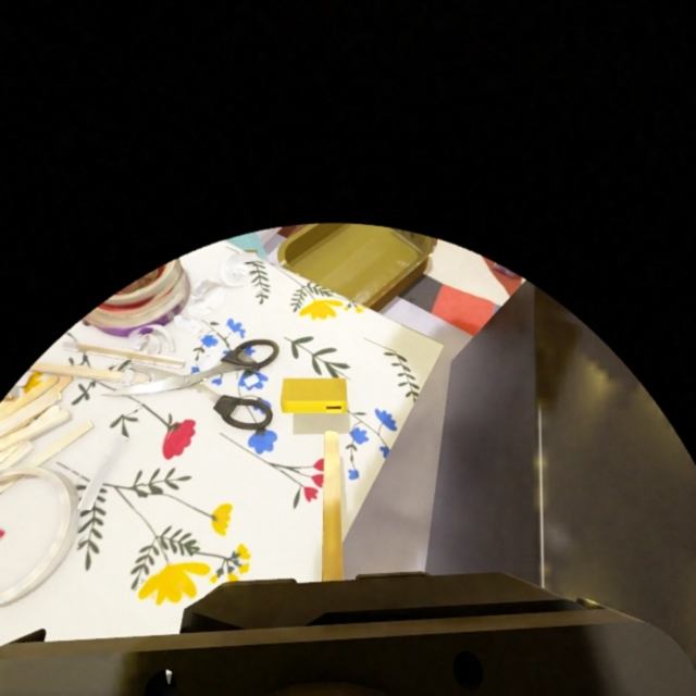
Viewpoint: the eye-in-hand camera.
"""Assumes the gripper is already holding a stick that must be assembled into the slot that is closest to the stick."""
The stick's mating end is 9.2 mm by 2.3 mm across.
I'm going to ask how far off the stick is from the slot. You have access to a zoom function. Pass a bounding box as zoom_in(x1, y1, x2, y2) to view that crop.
zoom_in(290, 380, 400, 490)
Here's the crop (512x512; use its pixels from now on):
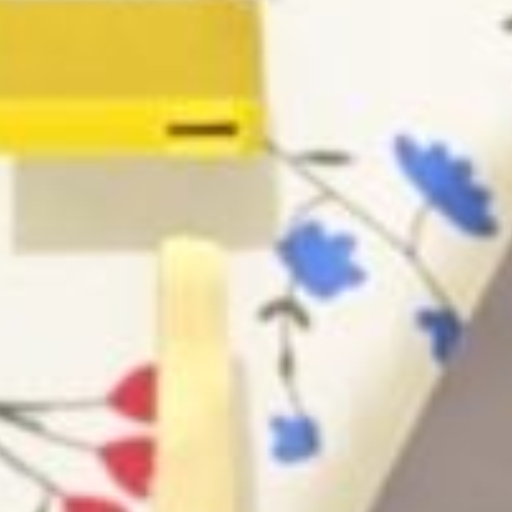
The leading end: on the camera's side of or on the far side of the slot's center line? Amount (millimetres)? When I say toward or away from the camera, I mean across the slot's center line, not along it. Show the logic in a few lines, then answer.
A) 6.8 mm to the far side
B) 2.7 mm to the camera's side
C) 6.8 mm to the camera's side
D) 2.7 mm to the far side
Leading end at (191, 243), slot at (203, 130)
Gap along the axis ≈ 17.8 mm
Pushed straight in, it lands at (189, 141)
Its miss has a component of 11.0 px away from the camera
Scale that way ≈ 4.08 px/mm
Offset = 11.0 / 4.08 = 2.7 mm
Answer: D
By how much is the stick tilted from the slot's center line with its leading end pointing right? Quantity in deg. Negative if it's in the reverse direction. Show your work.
Leading end at (191, 243)
30 mm back along its center line: (192, 433)
If it were straight, that would be at (195, 450)
The difference has a component of 1.9 px left
At about 8.06 px/mm, that's 1.9 / 8.06 = 0.2 mm
Its back end leans asin(0.2 / 30) = 0° that way
Answer: 0
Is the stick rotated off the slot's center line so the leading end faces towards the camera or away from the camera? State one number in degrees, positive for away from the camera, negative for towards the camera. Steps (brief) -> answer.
If it were straight, the stick would be seen about 57° from end-on
It's seen about 49° from end-on
Its back end leans 57 - 49 = 8° towards the camera, so its leading end points away from the camera
Answer: 8
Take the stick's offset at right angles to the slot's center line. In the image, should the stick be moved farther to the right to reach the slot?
Yes
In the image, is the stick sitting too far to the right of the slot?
No
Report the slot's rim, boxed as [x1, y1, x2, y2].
[167, 122, 240, 138]
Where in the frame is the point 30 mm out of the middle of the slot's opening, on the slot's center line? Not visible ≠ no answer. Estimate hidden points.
(208, 310)
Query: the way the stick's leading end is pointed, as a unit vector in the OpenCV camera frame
[-0.05, -0.56, 0.83]
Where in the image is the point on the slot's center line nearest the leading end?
(206, 232)
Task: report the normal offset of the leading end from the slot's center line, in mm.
3.4
